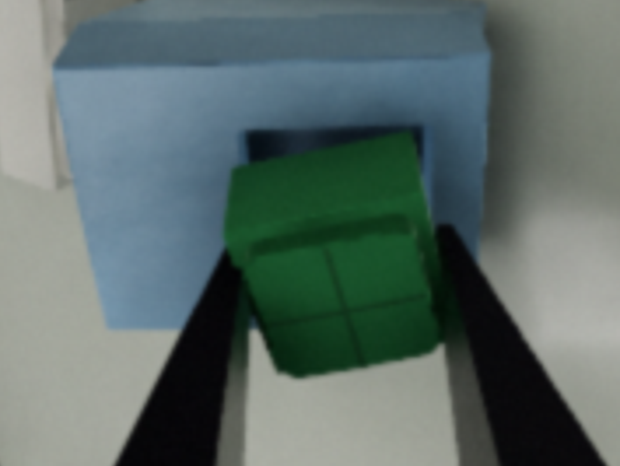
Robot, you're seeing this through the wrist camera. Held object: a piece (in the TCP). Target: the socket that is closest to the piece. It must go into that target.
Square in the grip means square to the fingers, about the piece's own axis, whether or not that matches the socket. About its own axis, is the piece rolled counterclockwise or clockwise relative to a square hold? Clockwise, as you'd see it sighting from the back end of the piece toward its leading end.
Counterclockwise
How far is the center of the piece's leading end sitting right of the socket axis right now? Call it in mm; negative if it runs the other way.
+0.4
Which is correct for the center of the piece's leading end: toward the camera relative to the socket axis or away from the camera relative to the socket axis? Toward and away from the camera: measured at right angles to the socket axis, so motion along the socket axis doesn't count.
Toward
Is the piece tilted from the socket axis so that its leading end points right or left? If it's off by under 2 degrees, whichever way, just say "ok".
ok
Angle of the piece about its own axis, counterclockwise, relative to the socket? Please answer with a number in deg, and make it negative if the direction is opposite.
+11
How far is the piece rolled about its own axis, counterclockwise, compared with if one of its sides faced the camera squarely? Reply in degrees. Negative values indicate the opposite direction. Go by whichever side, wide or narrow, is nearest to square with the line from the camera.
+11
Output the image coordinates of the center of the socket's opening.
[338, 209]
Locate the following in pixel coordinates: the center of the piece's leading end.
[341, 223]
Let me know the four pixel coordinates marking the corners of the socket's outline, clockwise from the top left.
[236, 130], [433, 123], [429, 276], [252, 283]
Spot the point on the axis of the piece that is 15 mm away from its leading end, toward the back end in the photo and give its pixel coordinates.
[343, 276]
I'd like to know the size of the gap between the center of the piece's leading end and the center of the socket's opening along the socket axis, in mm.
7.0 mm
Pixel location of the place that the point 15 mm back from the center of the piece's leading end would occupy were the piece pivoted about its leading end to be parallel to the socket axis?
[344, 276]
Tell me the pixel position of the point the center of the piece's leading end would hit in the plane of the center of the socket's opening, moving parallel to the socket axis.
[339, 201]
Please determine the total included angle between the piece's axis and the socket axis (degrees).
0 degrees
